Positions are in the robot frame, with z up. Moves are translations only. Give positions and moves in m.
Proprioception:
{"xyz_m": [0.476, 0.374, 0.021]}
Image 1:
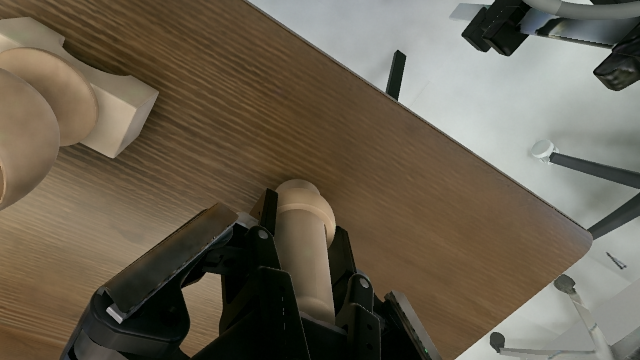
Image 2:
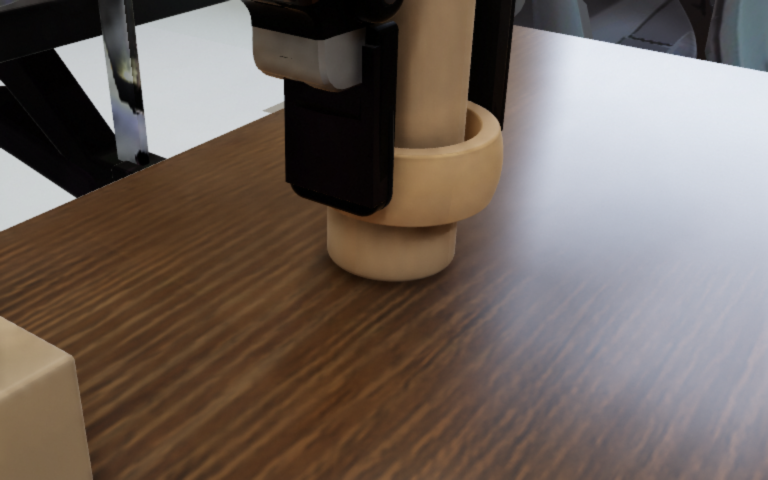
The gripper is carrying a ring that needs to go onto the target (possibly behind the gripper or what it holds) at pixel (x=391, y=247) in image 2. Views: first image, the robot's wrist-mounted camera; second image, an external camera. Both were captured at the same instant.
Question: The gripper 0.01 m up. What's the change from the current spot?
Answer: [0.000, 0.000, 0.010]

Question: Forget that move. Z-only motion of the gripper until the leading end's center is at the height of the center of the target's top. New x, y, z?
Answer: [0.476, 0.374, 0.006]
